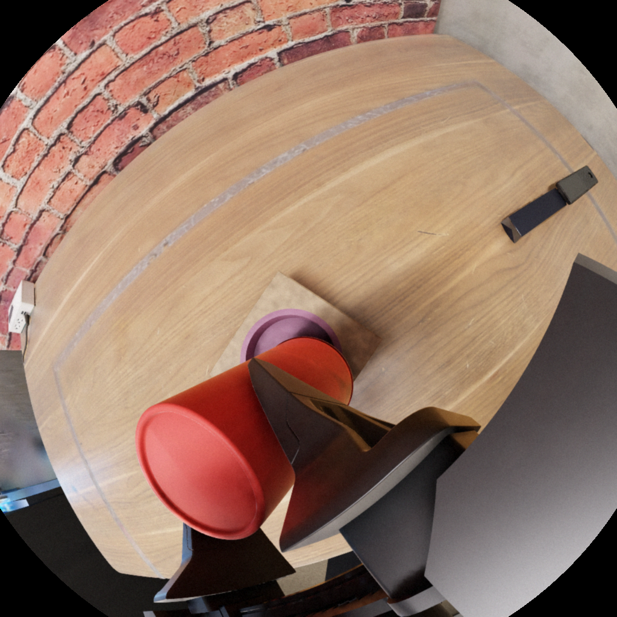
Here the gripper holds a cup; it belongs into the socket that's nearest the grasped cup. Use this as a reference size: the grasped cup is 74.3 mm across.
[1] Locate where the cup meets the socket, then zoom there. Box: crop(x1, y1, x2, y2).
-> crop(140, 220, 470, 550)
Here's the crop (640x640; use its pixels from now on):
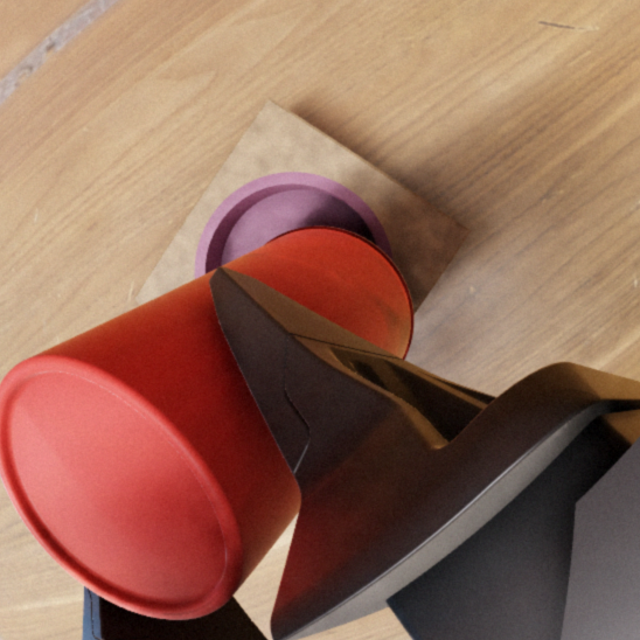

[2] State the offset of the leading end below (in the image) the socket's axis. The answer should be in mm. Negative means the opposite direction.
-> 17

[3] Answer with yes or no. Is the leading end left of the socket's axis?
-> No

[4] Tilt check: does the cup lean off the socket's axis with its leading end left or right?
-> Right

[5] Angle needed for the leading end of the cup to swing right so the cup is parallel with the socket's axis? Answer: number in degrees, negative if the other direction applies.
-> -6

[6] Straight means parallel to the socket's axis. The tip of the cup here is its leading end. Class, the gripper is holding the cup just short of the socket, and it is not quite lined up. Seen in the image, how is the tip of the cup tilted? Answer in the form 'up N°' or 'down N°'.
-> up 6°

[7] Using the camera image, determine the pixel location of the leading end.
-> (321, 317)

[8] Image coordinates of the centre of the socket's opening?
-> (289, 274)

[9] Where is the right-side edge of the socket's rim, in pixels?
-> (381, 274)

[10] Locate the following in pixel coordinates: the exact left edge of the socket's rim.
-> (205, 271)

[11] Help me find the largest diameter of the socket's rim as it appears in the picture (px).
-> 180 px

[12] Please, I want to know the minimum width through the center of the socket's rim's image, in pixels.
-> 175 px

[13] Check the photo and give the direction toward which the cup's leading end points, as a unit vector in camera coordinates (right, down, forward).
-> [0.25, 0.05, 0.97]

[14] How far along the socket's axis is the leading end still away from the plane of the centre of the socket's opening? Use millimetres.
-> Unclear when looking along the axis: about 8 to 30 mm. A side view would help.

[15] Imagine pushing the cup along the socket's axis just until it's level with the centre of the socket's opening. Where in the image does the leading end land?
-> (326, 313)

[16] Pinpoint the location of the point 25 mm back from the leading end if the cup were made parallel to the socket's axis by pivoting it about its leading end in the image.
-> (309, 326)
